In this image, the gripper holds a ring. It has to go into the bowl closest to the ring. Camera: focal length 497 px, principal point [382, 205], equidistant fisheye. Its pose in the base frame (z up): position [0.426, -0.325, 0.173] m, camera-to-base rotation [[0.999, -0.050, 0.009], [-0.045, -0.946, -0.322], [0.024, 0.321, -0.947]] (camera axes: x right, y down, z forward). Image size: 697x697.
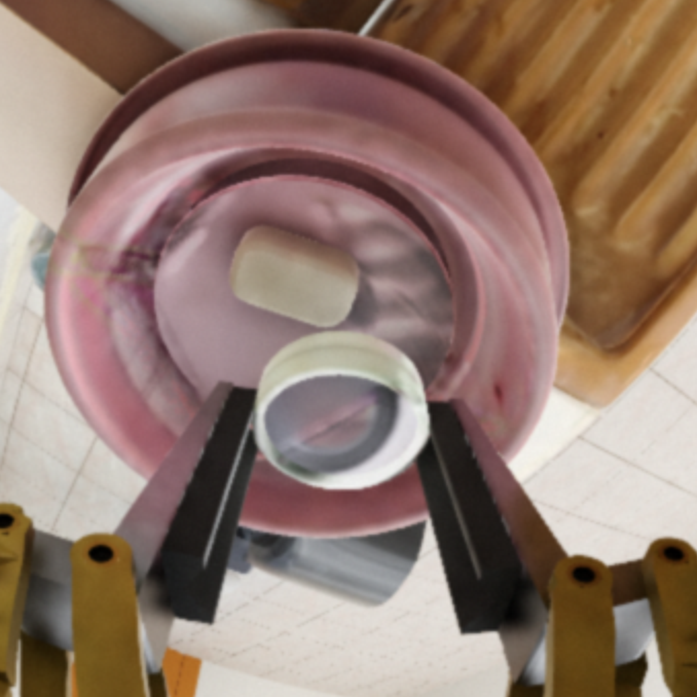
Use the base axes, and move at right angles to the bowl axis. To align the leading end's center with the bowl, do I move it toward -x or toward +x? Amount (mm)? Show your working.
Move to the right ≈ -16.5 mm, along [0.98, -0.22, 0.00]
Move further from the camera ≈ 3.8 mm, along [-0.22, -0.98, 0.00]
x: -16.5 × 0.98 + 3.8 × -0.22 = -17.0 mm
=> 17.0 mm -x

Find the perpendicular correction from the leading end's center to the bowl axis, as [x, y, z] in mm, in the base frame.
[-16.9, 0.0, 0.0]

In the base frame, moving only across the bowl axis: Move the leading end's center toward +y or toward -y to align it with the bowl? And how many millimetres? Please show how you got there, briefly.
Move to the right ≈ -16.5 mm, along [0.98, -0.22, 0.00]
Move further from the camera ≈ 3.8 mm, along [-0.22, -0.98, 0.00]
y: -16.5 × -0.22 + 3.8 × -0.98 = -0.1 mm
=> 0.1 mm -y

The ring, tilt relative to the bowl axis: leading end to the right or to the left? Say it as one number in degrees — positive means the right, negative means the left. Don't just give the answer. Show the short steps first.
Leading end at [341, 397]
10 mm back along its center line: [340, 419]
If it were straight, that would be at [340, 420]
The difference has a component of 0.6 px to the right
At about 3.61 px/mm, that's 0.6 / 3.61 = 0.2 mm
Its back end leans asin(0.2 / 10) = 1° that way, so its leading end points to the left
=> -1

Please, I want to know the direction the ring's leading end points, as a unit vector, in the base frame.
[-0.02, -0.02, -1.00]

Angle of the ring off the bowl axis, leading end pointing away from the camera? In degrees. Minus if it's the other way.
1

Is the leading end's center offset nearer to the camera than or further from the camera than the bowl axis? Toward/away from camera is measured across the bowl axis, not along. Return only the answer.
nearer

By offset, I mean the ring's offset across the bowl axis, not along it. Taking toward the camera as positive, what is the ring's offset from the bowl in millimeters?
3.8 mm

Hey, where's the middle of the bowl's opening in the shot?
[285, 394]

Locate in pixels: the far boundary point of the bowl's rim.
[274, 528]

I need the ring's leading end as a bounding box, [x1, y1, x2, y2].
[260, 329, 423, 452]

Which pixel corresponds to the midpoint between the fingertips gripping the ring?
[339, 423]

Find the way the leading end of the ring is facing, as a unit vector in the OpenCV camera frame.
[-0.05, -0.30, 0.95]

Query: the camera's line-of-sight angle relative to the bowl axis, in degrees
42

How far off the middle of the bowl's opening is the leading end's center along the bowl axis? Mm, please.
1.7 mm

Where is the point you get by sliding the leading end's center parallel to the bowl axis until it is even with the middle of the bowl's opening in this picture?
[341, 393]
